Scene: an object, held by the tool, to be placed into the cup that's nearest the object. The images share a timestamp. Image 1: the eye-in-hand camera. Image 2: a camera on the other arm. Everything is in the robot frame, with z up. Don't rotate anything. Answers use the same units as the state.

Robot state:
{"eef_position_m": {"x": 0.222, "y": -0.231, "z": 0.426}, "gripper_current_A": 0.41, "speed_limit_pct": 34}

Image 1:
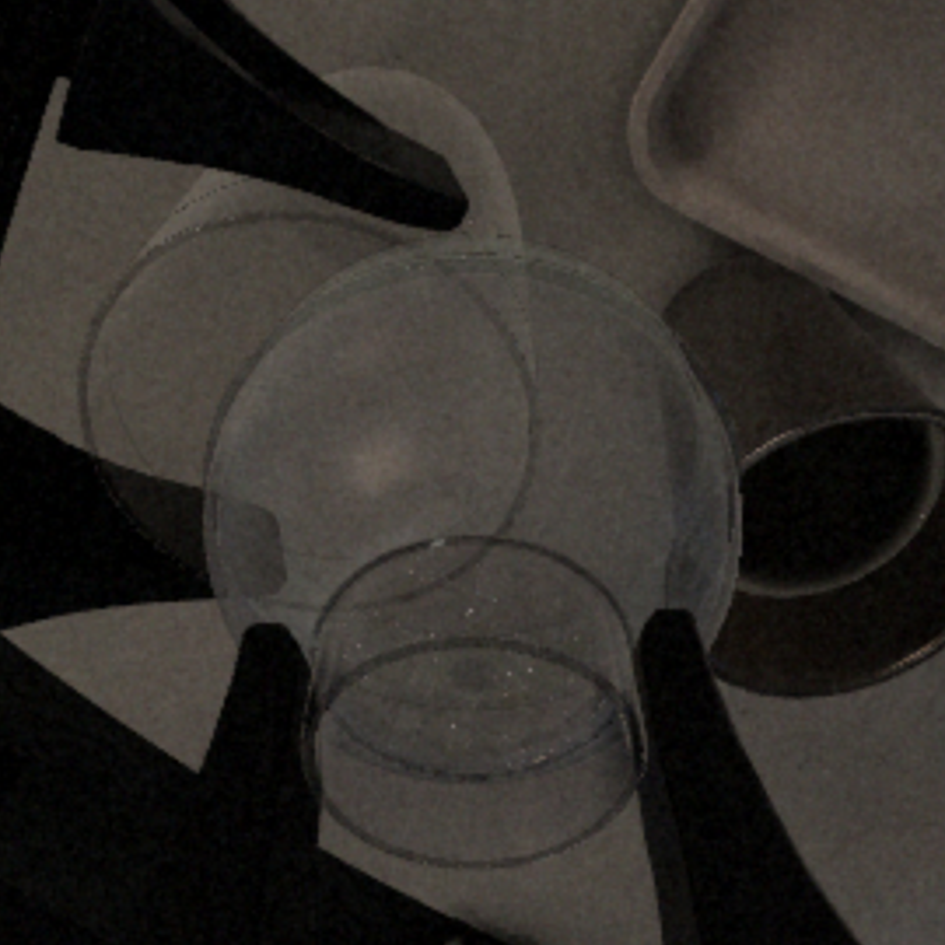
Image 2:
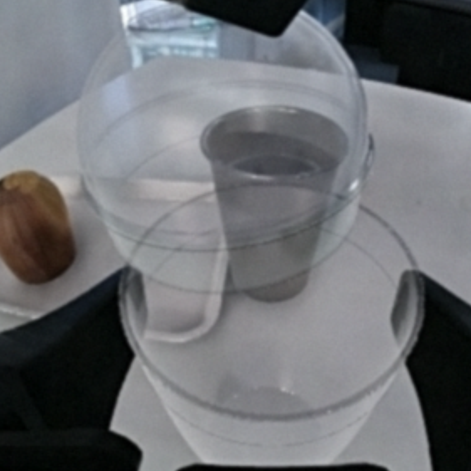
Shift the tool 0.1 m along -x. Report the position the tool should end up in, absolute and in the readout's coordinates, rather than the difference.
{"x": 0.122, "y": -0.231, "z": 0.426}
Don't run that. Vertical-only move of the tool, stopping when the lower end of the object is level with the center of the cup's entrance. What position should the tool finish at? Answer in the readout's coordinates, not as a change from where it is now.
{"x": 0.222, "y": -0.231, "z": 0.419}
